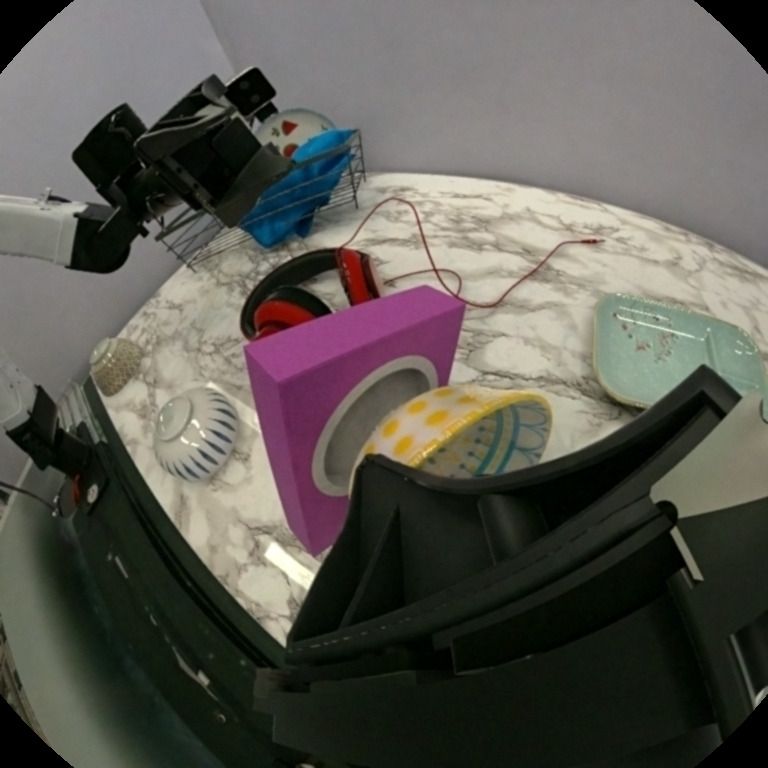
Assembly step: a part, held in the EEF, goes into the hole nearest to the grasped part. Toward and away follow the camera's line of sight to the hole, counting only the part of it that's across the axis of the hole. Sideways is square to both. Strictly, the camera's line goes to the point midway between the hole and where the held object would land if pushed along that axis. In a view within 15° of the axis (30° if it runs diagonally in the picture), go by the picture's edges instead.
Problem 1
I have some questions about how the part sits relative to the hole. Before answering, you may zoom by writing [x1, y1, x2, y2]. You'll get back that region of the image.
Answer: [230, 290, 470, 530]
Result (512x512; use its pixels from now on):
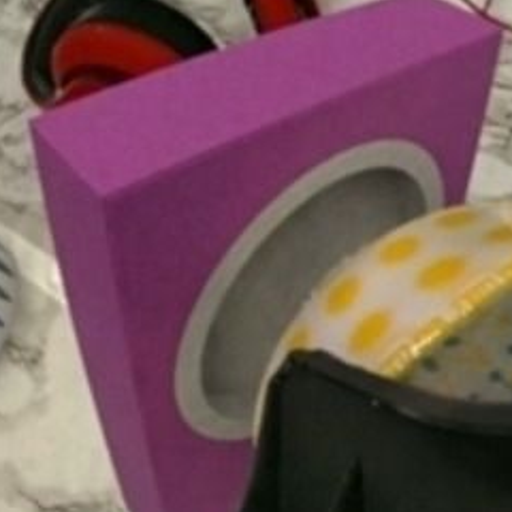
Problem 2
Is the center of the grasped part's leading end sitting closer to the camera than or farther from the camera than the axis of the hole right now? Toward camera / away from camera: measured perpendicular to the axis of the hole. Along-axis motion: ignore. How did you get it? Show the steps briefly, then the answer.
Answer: Leading end at (376, 312), hole at (324, 302)
Gap along the axis ≈ 6.0 mm
Pushed straight in, it lands at (360, 299)
Its miss has a component of 26.3 px farther from the camera
Scale that way ≈ 1.72 px/mm
Offset = 26.3 / 1.72 = 15.3 mm
Answer: farther
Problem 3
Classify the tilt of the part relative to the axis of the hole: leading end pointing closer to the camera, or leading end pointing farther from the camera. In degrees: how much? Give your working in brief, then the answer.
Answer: If it were straight, the part would be seen about 66° from end-on
It's seen about 55° from end-on
Its rear end leans 66 - 55 = 11° closer to the camera, so its leading end points farther from the camera
Answer: farther, 11°
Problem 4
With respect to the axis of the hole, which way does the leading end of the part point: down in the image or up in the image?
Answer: up
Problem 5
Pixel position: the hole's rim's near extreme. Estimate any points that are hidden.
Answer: (254, 249)
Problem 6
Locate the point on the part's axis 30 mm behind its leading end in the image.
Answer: (444, 387)
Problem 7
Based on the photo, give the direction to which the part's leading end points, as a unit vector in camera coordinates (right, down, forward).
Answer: [-0.51, -0.52, 0.69]
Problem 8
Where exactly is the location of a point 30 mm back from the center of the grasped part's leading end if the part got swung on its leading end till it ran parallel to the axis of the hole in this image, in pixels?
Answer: (462, 379)
